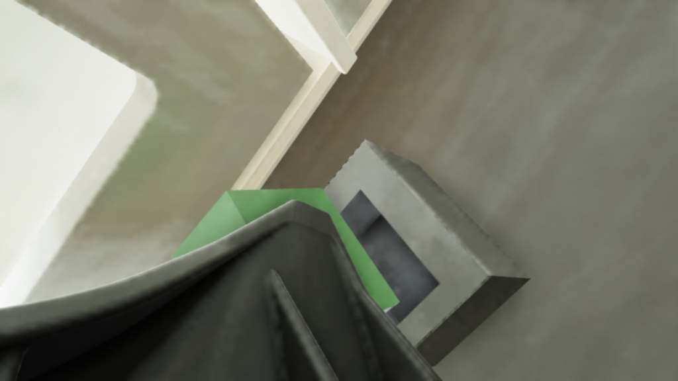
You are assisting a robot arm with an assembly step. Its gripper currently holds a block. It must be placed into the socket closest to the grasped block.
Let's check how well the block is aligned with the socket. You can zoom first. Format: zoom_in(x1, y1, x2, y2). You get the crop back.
zoom_in(170, 61, 490, 381)
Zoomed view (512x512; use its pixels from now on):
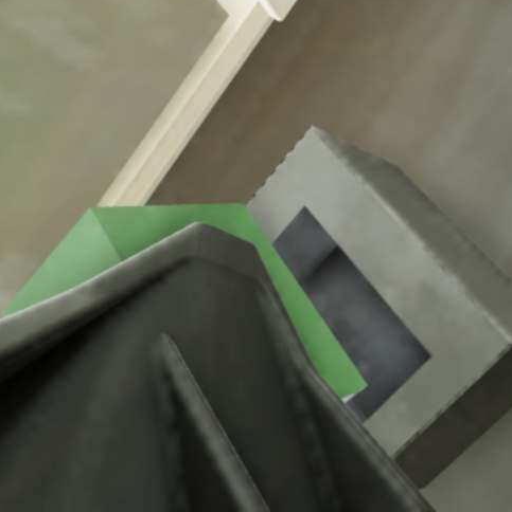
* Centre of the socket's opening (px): (317, 324)
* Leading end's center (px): (255, 331)
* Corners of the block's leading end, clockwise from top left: (243, 203), (368, 385), (266, 462), (161, 287)
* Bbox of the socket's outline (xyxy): [225, 205, 431, 455]
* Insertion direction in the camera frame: [0.59, 0.17, 0.79]
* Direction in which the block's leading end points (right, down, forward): [0.55, -0.02, 0.83]

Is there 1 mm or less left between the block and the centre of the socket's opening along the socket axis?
No
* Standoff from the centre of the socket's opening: 16.1 mm
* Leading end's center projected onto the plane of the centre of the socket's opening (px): (304, 334)
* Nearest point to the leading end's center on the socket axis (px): (268, 320)

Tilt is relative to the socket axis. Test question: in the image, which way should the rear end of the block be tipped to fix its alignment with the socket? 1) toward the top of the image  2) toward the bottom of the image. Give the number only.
1

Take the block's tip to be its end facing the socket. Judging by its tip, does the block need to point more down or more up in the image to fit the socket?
down

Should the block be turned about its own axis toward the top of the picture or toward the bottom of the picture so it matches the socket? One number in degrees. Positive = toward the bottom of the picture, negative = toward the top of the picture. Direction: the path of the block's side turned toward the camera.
-8

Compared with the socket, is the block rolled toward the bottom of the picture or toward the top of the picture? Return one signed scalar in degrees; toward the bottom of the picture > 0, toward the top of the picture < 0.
8

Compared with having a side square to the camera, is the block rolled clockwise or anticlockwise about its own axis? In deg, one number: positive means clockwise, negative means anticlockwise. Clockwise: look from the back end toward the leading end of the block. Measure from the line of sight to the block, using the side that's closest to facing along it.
-21

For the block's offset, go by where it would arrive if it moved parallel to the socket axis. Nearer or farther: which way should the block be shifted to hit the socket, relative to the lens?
Nearer

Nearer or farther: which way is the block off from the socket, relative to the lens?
Farther

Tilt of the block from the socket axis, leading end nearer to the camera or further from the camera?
Further

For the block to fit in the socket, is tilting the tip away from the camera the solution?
No
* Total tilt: 11 degrees
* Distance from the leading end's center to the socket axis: 3.5 mm
